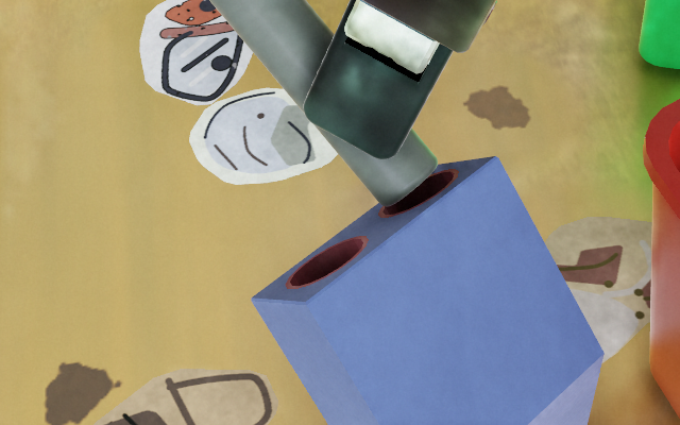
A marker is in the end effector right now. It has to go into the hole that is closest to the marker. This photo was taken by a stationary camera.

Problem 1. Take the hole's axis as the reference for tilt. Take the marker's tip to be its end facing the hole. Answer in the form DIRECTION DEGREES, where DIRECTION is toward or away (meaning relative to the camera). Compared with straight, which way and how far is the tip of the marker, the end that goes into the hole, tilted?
toward 7.9
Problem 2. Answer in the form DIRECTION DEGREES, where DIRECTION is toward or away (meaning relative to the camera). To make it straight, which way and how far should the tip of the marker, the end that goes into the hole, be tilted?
away 7.9
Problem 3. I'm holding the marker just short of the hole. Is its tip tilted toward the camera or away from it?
Toward the camera.
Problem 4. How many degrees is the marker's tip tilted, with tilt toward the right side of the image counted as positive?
10.3°
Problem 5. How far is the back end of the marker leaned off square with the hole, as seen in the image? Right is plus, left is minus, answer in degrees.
-10.3°
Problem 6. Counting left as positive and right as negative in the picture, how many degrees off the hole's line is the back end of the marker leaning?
10.3°
